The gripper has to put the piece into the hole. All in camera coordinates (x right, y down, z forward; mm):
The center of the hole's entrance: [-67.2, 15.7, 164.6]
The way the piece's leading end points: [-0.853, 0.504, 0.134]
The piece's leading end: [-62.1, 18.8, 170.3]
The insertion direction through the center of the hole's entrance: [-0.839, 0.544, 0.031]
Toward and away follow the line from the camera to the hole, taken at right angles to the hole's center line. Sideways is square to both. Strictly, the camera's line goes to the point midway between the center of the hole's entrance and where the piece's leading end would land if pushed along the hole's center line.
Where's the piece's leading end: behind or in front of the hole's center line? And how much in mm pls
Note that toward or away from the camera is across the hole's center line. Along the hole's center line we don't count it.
behind, 5.0 mm
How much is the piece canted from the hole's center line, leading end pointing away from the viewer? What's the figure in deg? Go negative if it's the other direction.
+6
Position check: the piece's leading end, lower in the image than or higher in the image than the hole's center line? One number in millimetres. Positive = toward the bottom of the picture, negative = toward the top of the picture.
+6.0
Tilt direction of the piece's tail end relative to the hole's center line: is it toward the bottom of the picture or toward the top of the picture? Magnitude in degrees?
down, 2°
